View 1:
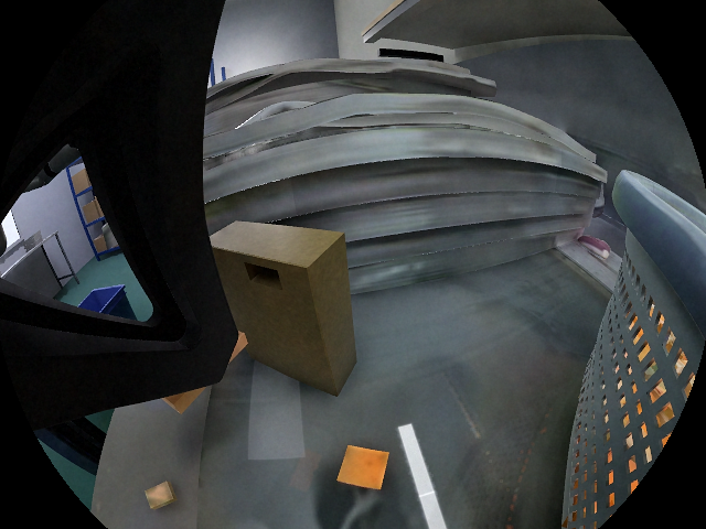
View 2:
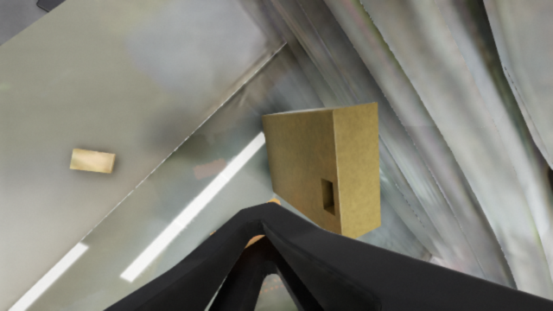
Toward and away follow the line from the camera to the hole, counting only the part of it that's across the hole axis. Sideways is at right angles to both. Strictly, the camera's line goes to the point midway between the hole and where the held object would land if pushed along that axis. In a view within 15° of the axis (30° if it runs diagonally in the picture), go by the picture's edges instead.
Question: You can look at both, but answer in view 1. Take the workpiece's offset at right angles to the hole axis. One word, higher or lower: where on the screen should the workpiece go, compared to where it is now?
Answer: higher
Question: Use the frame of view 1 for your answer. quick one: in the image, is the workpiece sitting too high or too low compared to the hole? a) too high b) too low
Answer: b
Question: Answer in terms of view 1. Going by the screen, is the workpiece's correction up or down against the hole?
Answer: The correction is up on the screen.
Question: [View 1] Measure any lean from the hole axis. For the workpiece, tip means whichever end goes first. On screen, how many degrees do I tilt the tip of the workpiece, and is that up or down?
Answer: 2°, up
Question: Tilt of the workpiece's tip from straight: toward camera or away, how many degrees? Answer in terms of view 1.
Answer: Away, 11°
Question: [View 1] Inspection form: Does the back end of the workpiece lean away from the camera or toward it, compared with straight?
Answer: The back end leans 11° toward the camera.
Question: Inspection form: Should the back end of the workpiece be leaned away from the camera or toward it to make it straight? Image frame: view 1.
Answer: The back end should be leaned 11° away from the camera.
